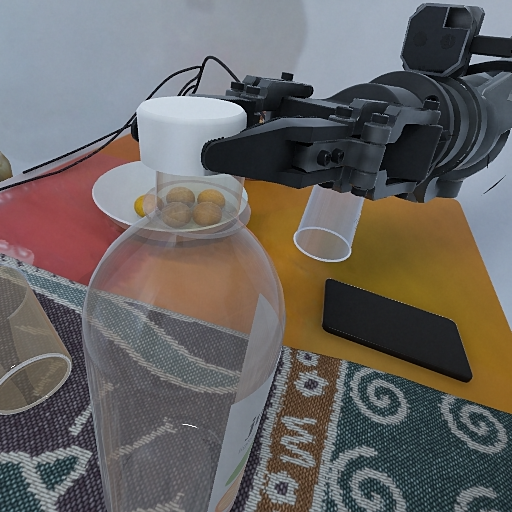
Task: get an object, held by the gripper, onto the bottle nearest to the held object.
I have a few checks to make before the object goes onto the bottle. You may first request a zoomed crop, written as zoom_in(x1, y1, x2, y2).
zoom_in(100, 70, 320, 290)
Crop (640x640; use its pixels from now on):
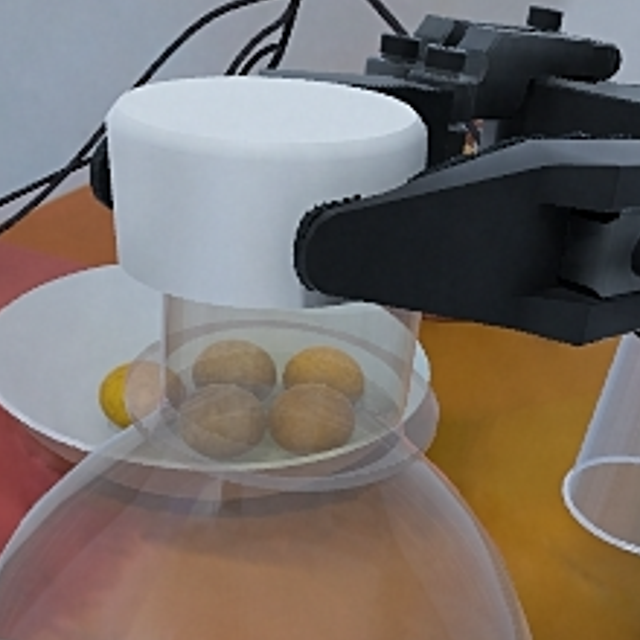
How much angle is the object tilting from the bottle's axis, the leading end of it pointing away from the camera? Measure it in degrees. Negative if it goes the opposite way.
-5
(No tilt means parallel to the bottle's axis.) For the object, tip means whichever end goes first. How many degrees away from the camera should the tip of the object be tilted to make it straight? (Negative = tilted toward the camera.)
5°
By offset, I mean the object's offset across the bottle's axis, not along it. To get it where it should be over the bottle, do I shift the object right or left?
right
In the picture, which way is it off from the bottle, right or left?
left
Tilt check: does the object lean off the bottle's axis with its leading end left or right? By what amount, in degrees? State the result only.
5° right
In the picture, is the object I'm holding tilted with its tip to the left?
No
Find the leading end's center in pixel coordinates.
x=271, y=255
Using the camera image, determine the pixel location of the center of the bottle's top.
x=286, y=383
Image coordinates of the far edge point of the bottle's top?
x=290, y=314
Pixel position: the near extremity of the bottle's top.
x=280, y=469
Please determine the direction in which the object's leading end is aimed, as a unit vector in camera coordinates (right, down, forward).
[-0.07, 0.85, 0.53]
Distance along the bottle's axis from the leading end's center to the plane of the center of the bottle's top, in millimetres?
16.5 mm
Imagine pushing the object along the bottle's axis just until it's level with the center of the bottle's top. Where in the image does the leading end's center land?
x=261, y=387
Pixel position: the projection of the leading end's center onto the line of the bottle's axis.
x=297, y=252
